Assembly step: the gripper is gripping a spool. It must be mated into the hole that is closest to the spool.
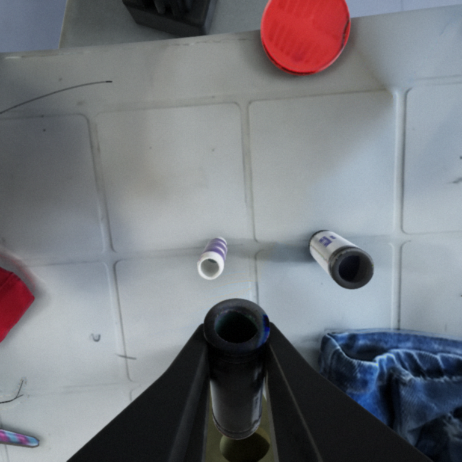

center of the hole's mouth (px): [244, 442]
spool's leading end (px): [237, 412]
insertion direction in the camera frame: [0.11, 0.98, 0.16]
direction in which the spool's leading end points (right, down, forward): [0.01, 0.80, 0.60]
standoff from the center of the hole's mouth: 13.7 mm
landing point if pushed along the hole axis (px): [240, 442]
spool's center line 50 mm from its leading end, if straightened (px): [222, 294]
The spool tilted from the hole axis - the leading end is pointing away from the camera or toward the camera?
away
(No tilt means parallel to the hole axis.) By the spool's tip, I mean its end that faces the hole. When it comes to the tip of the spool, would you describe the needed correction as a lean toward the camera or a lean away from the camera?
Toward
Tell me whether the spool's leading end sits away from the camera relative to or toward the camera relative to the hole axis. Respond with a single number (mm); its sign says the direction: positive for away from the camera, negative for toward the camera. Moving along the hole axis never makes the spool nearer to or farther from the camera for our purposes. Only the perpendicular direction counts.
0.6
